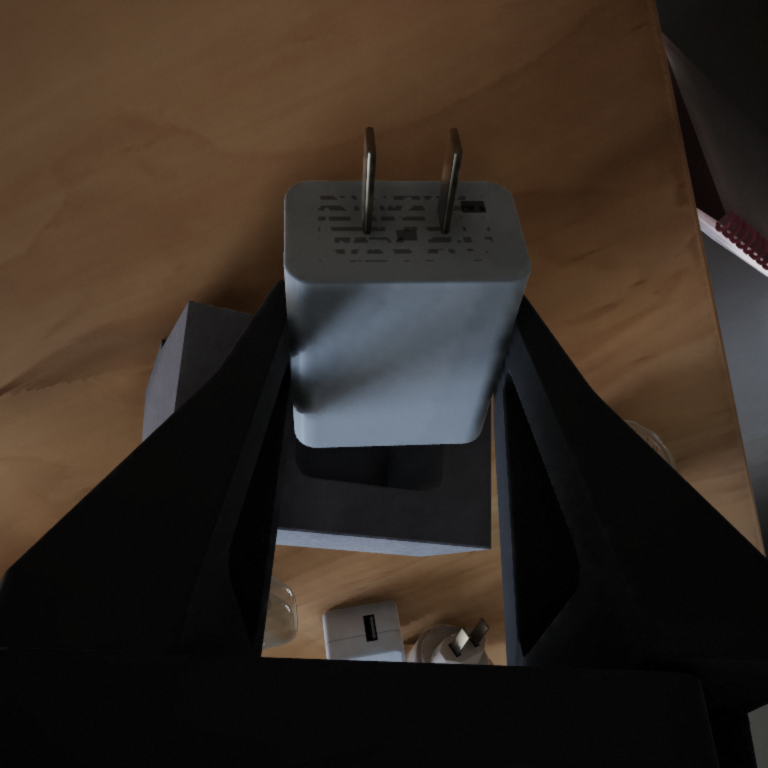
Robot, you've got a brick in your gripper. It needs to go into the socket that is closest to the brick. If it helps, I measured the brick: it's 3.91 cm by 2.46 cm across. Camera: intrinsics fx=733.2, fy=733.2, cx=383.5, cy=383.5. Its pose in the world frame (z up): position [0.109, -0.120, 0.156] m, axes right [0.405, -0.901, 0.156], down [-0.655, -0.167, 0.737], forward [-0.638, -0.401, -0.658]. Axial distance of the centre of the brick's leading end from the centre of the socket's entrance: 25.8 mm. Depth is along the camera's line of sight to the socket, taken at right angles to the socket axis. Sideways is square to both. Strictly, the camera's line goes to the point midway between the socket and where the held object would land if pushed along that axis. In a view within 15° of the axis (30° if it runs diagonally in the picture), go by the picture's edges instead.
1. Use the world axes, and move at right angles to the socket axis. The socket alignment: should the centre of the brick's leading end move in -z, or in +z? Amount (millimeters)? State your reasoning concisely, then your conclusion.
Move down in the image ≈ 6.1 mm, along [-0.38, -0.54, 0.75]
Move away from the camera ≈ 7.0 mm, along [0.24, -0.84, -0.48]
z: 6.1 × 0.75 + 7.0 × -0.48 = 1.2 mm
So: +z, 1.2 mm
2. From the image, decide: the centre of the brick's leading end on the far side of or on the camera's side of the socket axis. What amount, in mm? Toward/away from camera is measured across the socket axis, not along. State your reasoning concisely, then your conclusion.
Leading end at (386, 399), socket at (373, 434)
Gap along the axis ≈ 25.8 mm
Pushed straight in, it lands at (340, 423)
Its miss has a component of 25.2 px towards the camera
Scale that way ≈ 3.62 px/mm
Offset = 25.2 / 3.62 = 7.0 mm
So: camera's side, 7.0 mm
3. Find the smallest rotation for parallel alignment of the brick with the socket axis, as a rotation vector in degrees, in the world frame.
[10, -20, -19]
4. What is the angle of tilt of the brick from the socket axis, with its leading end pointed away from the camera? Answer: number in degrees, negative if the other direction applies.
8
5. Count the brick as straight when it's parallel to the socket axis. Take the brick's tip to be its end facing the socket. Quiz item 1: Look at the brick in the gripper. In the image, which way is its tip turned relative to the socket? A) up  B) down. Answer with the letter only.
B
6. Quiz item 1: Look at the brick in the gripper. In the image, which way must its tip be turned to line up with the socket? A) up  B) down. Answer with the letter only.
A
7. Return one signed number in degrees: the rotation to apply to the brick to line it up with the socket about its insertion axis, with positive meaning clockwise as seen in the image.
2
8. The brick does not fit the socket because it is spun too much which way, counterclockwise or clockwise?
counterclockwise
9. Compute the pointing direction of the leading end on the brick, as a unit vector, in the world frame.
[-0.93, -0.36, -0.09]
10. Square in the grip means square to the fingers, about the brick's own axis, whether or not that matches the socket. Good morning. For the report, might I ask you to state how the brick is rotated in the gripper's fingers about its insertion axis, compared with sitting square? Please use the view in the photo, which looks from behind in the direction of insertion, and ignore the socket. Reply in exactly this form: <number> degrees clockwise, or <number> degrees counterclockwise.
5 degrees counterclockwise
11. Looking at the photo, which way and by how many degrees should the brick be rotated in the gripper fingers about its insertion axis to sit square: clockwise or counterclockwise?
clockwise, 5°
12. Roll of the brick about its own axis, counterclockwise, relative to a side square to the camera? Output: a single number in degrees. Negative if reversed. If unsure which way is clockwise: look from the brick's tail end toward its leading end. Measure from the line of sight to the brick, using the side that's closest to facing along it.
9
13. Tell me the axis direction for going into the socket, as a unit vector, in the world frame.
[-0.89, 0.00, -0.45]
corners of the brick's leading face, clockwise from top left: (294, 356), (467, 353), (484, 444), (294, 450)
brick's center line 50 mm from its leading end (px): (406, 217)
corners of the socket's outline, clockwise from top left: (302, 372), (444, 398), (442, 493), (293, 475)
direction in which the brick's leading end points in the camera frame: [-0.06, 0.60, 0.80]
